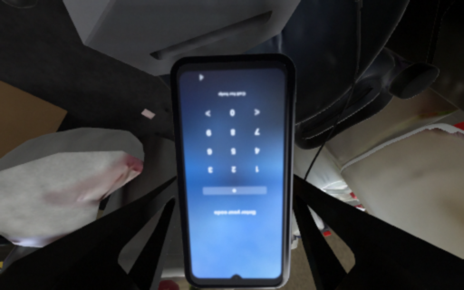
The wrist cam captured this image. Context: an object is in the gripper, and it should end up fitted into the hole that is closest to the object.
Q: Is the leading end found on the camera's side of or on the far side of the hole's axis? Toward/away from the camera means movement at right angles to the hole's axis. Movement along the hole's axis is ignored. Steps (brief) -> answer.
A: Leading end at (231, 56), hole at (210, 37)
Gap along the axis ≈ 18.6 mm
Pushed straight in, it lands at (223, 25)
Its miss has a component of 7.2 px towards the camera
Scale that way ≈ 0.77 px/mm
Offset = 7.2 / 0.77 = 9.4 mm
So: camera's side

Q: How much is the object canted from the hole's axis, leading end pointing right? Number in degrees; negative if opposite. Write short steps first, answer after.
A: Leading end at (231, 56)
50 mm back along its center line: (233, 133)
If it were straight, that would be at (252, 129)
The difference has a component of 18.7 px left
At about 1.41 px/mm, that's 18.7 / 1.41 = 13.3 mm
Its back end leans asin(13.3 / 50) = 15° that way, so its leading end points right
So: 15

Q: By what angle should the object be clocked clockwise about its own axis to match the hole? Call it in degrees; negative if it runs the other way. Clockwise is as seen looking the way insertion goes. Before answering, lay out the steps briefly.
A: Across its leading end, its midline runs from (181, 58) to (283, 54)
Matched to the hole, that would run from (181, 58) to (283, 55)
So it's rolled about 1° counterclockwise
So: 1

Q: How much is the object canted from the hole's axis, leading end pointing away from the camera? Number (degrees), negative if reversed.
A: 6
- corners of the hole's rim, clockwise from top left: (148, 53), (273, 9), (268, 22), (158, 61)
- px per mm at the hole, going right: 1.4
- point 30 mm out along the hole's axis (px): (224, 82)
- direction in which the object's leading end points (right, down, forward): [-0.03, -0.99, -0.13]
